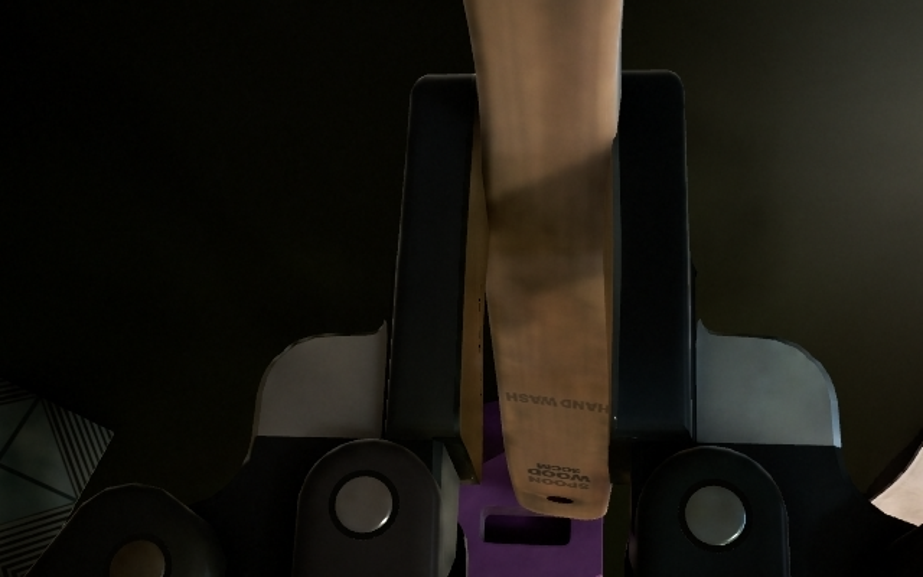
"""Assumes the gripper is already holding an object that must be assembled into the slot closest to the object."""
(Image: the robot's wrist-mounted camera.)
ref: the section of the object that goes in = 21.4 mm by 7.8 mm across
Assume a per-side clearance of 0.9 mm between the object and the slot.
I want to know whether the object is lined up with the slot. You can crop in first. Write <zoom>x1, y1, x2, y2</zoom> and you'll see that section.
<zoom>400, 307, 670, 577</zoom>
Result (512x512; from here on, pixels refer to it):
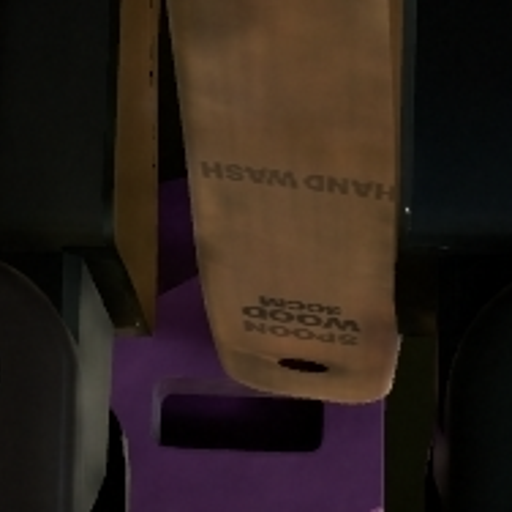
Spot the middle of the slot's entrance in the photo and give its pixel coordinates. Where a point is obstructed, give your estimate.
(237, 414)
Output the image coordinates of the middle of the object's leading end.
(309, 371)
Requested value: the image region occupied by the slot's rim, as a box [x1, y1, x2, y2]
[151, 376, 323, 452]
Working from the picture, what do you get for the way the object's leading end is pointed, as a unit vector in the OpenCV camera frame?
[0.10, 0.39, 0.91]
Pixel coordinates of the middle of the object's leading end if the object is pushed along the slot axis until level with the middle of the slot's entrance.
(311, 393)
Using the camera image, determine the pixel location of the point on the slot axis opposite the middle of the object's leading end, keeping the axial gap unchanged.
(230, 393)
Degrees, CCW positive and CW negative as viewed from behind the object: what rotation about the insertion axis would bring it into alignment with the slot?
6.0°
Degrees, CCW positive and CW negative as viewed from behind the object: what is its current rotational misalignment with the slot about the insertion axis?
-6.0°
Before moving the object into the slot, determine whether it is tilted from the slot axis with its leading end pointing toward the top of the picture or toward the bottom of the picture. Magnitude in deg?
down, 0.4°
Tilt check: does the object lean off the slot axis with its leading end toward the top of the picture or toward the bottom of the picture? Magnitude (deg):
down, 0.4°
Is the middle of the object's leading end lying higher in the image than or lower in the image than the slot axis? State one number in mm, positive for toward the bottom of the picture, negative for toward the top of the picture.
-3
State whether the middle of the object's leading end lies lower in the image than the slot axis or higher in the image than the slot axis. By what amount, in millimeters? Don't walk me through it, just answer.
higher, 3 mm
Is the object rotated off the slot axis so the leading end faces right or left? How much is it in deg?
left, 0.7°
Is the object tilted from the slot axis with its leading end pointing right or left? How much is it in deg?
left, 0.7°
